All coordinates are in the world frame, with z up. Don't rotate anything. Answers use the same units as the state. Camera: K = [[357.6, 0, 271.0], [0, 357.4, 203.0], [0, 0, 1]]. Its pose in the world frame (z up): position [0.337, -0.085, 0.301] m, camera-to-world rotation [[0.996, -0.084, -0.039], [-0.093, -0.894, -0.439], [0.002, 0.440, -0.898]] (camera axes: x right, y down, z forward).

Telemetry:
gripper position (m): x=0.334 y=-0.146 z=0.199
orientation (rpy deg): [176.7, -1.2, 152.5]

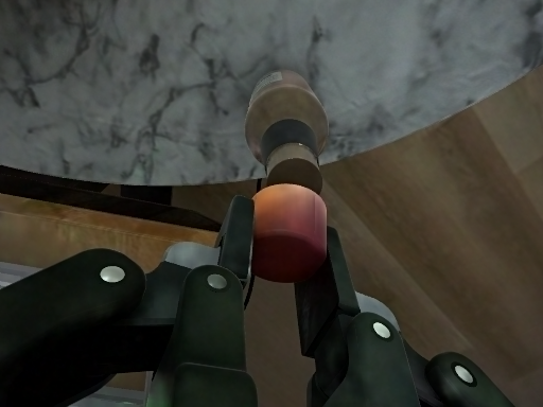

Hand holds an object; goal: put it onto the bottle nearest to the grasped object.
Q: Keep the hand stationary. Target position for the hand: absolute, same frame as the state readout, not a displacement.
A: x=0.334 y=-0.146 z=0.199
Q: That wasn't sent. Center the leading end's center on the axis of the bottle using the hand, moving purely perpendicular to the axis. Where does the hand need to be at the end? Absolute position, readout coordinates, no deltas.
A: x=0.338 y=-0.146 z=0.199
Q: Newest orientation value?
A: [176.7, -1.2, 152.5]
